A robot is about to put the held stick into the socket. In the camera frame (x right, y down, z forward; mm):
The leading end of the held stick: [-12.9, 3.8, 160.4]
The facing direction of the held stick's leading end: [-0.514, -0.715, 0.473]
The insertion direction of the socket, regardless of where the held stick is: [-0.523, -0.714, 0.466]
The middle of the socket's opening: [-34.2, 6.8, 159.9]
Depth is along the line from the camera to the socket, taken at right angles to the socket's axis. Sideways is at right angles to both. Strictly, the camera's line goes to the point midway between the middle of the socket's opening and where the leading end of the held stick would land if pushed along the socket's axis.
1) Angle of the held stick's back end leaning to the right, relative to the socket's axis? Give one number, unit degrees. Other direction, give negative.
-1
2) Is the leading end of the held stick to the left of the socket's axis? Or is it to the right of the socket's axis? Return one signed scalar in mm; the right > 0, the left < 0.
+19.5
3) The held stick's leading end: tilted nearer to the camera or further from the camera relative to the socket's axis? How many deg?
0°
